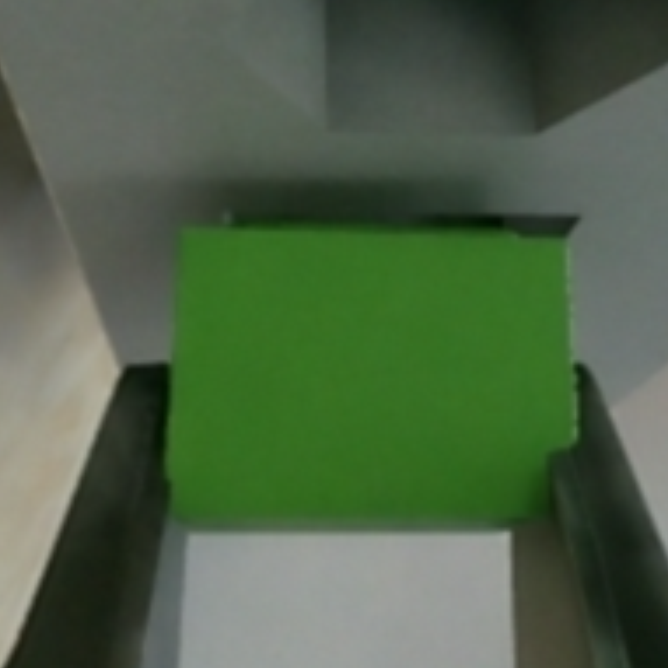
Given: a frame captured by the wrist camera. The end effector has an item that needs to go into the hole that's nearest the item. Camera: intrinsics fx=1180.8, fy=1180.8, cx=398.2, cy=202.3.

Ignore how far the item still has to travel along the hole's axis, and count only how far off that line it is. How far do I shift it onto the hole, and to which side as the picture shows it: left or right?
2.6 mm to the right
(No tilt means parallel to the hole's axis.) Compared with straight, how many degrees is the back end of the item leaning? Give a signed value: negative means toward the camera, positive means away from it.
+5°
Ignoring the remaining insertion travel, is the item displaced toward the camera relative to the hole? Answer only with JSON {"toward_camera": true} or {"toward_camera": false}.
{"toward_camera": true}
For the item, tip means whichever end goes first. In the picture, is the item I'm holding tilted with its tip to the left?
No
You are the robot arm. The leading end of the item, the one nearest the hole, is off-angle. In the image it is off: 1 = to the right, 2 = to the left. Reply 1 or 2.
1
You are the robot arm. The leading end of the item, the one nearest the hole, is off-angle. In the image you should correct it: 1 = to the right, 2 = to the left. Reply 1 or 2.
2
